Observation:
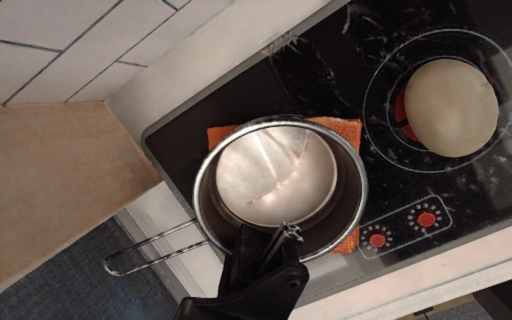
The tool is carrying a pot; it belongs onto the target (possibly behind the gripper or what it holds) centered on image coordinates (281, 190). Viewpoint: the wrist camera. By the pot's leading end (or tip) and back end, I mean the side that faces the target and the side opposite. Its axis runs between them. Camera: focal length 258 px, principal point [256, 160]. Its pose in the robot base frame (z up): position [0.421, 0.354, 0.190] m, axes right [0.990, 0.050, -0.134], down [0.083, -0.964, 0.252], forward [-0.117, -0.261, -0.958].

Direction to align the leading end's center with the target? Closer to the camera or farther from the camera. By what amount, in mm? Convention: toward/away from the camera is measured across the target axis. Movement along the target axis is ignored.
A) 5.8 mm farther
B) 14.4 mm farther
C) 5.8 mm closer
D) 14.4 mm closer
B

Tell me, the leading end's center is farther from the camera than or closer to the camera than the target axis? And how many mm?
Closer, 14.4 mm

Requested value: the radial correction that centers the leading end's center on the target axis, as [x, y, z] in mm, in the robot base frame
[4.4, -14.7, 0.0]

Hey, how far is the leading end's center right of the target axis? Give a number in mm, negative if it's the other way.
-5.3

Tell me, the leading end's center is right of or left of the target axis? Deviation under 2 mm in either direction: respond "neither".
Left

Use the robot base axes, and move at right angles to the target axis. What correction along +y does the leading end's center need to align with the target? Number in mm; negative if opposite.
-14.7

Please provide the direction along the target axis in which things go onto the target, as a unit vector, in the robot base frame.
[0.00, 0.00, -1.00]

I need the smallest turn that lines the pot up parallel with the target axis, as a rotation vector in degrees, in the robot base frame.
[-10, -10, 0]

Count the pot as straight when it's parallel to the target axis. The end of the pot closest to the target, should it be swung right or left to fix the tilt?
It should be swung right.

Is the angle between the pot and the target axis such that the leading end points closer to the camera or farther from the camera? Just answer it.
Closer
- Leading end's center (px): [275, 178]
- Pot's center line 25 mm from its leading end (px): [279, 199]
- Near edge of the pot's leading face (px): [286, 116]
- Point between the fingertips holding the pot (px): [249, 240]
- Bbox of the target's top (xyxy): [204, 115, 360, 255]
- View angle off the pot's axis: 30°
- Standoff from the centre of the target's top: 16.8 mm
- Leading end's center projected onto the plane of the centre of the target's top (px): [277, 171]
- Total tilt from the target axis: 14°
